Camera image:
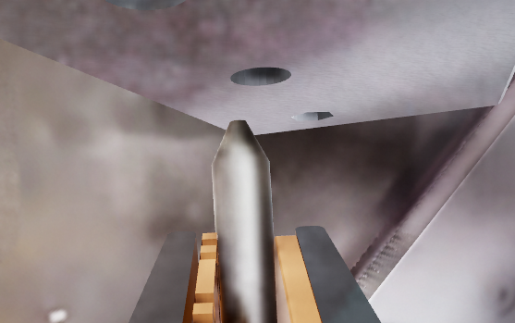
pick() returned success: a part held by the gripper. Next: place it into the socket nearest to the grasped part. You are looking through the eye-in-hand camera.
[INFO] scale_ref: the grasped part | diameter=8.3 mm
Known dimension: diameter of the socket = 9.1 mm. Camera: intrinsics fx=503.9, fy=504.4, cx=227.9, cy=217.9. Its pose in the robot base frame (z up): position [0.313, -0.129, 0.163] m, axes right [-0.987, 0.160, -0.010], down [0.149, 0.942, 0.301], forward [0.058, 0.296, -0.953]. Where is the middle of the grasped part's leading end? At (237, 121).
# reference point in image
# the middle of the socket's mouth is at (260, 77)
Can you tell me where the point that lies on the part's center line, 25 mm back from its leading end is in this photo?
(248, 294)

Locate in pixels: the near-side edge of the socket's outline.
(260, 67)

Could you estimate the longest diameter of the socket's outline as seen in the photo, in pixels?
61 px

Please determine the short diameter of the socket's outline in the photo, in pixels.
18 px

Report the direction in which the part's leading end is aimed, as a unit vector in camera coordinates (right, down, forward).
[-0.06, -1.00, 0.03]

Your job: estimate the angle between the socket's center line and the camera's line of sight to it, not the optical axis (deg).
73 deg

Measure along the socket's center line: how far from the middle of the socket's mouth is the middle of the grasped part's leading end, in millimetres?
7.0 mm

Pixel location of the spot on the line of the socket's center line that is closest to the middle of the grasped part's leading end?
(262, 123)

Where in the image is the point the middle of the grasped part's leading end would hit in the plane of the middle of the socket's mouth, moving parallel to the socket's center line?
(235, 73)

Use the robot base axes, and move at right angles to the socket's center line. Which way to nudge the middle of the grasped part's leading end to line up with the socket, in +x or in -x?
-x

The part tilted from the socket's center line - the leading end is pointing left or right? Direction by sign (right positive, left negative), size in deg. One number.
-1

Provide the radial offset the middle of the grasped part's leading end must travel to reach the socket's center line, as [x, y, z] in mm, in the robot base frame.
[-3.6, 1.1, -2.2]

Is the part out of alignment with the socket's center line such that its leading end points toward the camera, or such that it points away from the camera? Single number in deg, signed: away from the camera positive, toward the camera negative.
+1

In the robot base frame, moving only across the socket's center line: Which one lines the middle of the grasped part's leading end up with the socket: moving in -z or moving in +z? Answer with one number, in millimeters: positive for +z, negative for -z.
-2.2

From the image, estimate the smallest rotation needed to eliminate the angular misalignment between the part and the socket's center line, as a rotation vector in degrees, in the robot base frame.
[-1, 0, -1]

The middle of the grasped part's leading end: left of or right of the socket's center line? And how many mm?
left, 3.6 mm

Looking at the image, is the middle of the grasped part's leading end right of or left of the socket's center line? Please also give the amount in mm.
left, 3.6 mm

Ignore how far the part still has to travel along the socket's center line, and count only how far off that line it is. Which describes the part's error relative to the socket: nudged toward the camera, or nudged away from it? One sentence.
It's nudged toward the camera.

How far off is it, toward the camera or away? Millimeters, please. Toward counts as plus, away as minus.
+2.4 mm

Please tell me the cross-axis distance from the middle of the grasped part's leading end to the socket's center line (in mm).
4.3 mm
